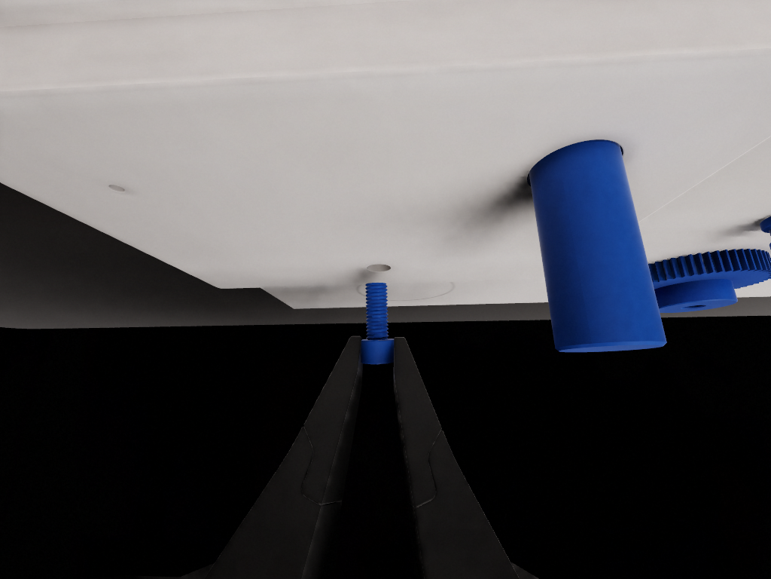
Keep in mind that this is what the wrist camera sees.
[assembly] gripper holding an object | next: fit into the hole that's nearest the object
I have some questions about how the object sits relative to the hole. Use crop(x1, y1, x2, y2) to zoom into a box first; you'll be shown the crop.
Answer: crop(270, 230, 430, 390)
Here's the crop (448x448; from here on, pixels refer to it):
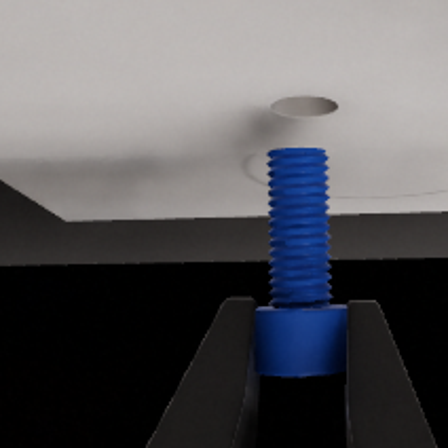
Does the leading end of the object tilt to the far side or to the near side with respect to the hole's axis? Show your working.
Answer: If it were straight, the object would be seen about 74° from end-on
It's seen about 83° from end-on
Its tail end leans 83 - 74 = 9° to the far side, so its leading end points to the near side
=> Near side
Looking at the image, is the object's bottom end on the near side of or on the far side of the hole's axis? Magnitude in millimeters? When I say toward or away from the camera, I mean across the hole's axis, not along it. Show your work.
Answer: Leading end at (297, 151), hole at (304, 107)
Gap along the axis ≈ 7.0 mm
Pushed straight in, it lands at (297, 100)
Its miss has a component of 7.1 px to the near side
Scale that way ≈ 2.42 px/mm
Offset = 7.1 / 2.42 = 2.9 mm
=> 2.9 mm to the near side
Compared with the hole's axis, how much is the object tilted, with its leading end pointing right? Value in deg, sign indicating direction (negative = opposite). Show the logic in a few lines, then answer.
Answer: Leading end at (297, 151)
20 mm back along its center line: (300, 305)
If it were straight, that would be at (299, 304)
The difference has a component of 1.5 px right
At about 7.85 px/mm, that's 1.5 / 7.85 = 0.2 mm
Its tail end leans asin(0.2 / 20) = 1° that way, so its leading end points left
=> -1
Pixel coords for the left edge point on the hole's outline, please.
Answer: (271, 108)
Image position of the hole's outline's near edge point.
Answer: (304, 96)
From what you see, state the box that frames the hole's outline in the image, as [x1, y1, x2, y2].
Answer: [271, 97, 337, 118]
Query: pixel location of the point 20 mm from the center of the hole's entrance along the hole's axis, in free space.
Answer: (306, 253)
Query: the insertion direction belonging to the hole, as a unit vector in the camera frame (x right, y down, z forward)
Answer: [-0.02, -0.97, 0.26]
